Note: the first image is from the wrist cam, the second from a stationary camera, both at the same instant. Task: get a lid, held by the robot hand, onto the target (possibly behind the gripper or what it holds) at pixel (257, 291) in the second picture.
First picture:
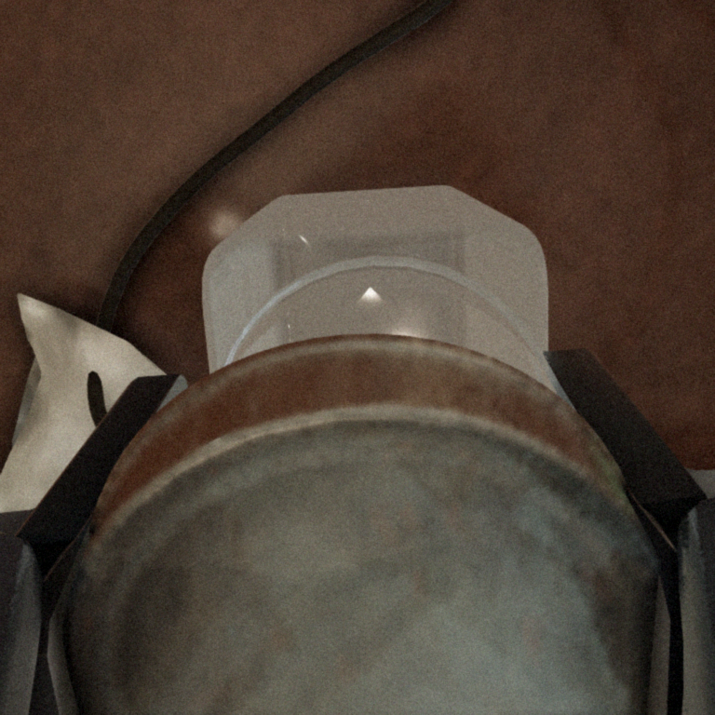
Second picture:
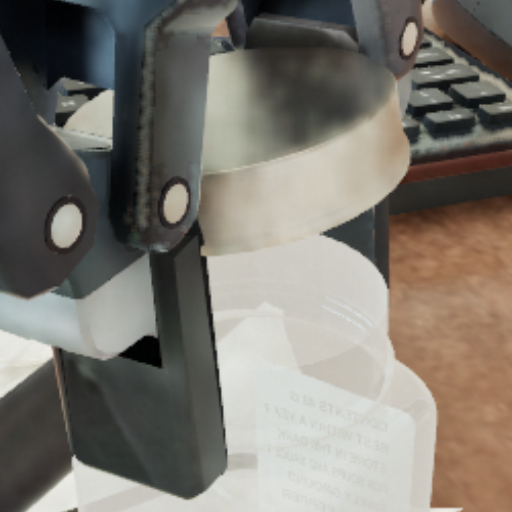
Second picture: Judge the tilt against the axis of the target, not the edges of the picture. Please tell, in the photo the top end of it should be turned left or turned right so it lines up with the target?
right
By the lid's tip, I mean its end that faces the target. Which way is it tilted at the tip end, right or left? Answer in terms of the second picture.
right
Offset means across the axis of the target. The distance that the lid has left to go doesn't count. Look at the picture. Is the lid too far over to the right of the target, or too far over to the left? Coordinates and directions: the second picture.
left
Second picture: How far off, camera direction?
3.9 mm too far from the camera.
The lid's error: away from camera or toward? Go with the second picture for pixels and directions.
Away from the camera.
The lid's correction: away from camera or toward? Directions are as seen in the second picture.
Toward the camera.
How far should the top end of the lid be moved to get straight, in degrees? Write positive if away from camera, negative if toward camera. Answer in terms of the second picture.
-5°
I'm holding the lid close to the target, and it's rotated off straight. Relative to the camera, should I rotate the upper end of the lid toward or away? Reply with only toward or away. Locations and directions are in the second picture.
toward
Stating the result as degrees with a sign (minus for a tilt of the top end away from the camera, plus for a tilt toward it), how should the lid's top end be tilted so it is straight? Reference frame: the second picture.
+5°
